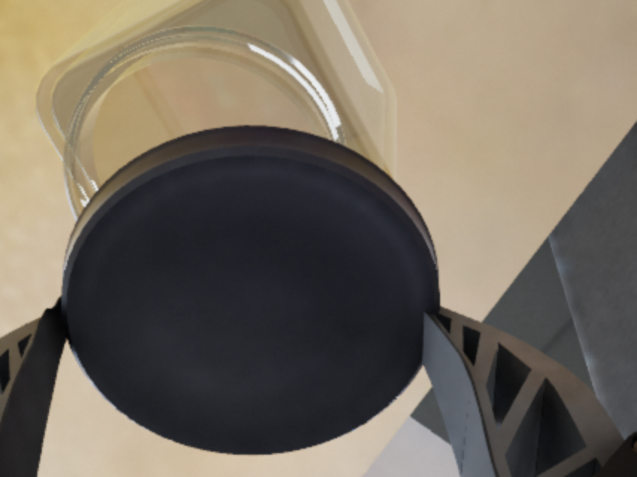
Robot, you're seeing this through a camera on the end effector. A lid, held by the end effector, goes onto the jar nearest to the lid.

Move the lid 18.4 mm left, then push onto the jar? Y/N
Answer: No. Tilt the lid's rear end 9.2° left and 3.8° to the near side, pivoting on its leading end. Then make that move, and guide it straight on.
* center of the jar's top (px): (197,183)
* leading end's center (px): (250,290)
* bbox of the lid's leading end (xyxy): [63, 122, 436, 431]
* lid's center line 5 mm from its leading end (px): (250,305)
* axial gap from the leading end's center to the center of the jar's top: 38.4 mm
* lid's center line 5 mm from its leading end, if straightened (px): (247,302)
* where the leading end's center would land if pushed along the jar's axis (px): (272,210)
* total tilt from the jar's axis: 10.0°
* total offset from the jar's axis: 18.4 mm
